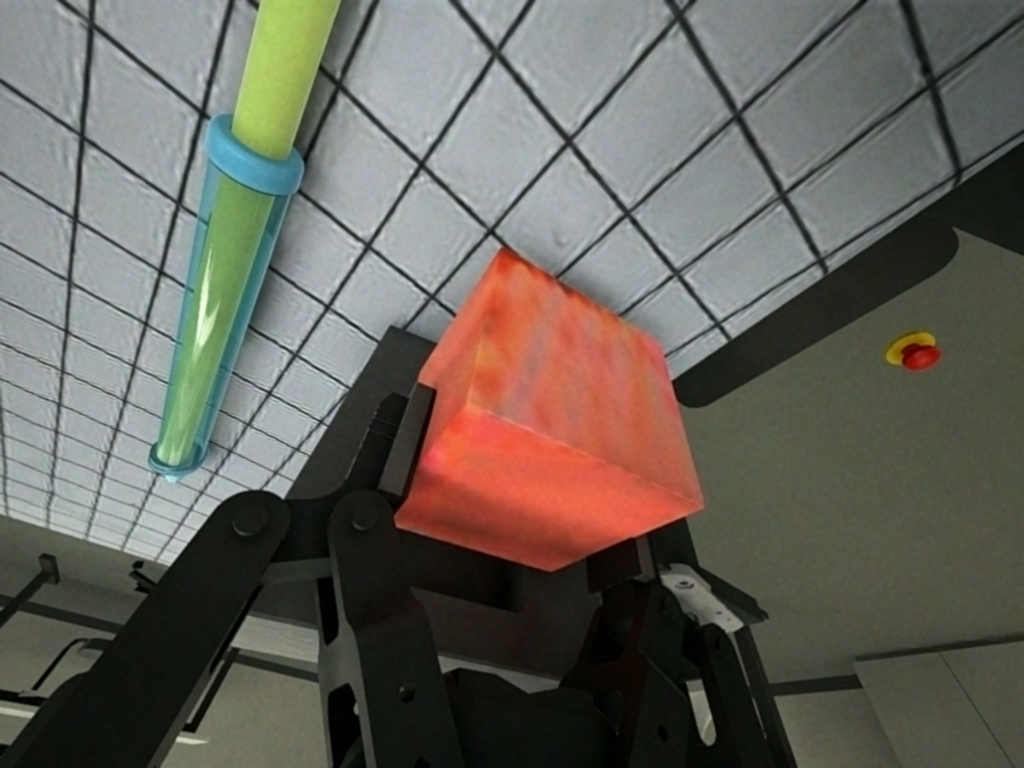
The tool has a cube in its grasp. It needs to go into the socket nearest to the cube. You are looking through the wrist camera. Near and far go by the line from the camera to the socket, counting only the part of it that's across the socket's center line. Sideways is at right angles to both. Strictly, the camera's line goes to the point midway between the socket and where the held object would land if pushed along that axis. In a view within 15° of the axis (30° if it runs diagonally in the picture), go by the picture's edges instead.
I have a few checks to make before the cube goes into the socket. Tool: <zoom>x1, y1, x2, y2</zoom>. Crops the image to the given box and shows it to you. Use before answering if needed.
<zoom>180, 258, 690, 768</zoom>
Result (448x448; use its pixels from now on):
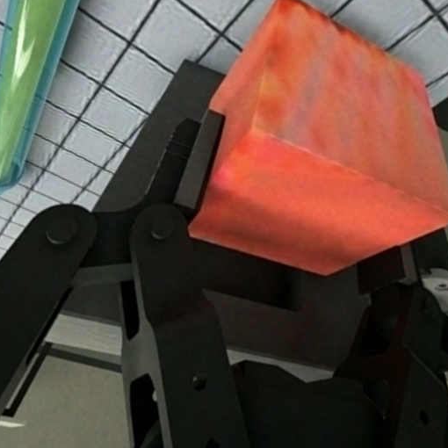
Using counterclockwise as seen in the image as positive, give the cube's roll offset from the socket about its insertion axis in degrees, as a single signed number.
2
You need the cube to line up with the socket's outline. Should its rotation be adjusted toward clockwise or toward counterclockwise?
It should be adjusted toward clockwise.
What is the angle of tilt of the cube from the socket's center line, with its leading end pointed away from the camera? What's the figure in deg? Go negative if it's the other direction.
1
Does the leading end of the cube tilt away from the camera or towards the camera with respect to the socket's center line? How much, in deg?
away, 1 degree
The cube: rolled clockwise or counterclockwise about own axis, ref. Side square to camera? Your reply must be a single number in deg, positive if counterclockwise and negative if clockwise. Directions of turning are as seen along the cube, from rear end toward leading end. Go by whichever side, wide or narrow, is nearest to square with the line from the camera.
31
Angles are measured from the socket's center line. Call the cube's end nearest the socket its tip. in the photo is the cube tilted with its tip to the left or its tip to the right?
left
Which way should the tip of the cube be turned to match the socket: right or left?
Right
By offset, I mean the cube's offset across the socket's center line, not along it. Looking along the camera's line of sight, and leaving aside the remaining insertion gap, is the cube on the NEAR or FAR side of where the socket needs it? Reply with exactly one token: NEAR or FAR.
FAR
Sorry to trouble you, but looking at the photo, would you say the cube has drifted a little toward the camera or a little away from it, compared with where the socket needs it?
away
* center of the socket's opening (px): [235, 207]
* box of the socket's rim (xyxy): [112, 124, 311, 314]
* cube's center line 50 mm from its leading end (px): [324, 122]
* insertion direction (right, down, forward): [-0.40, 0.67, 0.63]
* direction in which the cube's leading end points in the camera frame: [-0.51, 0.58, 0.64]
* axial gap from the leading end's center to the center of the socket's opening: 11 mm
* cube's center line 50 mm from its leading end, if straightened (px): [310, 110]
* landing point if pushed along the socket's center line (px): [256, 192]
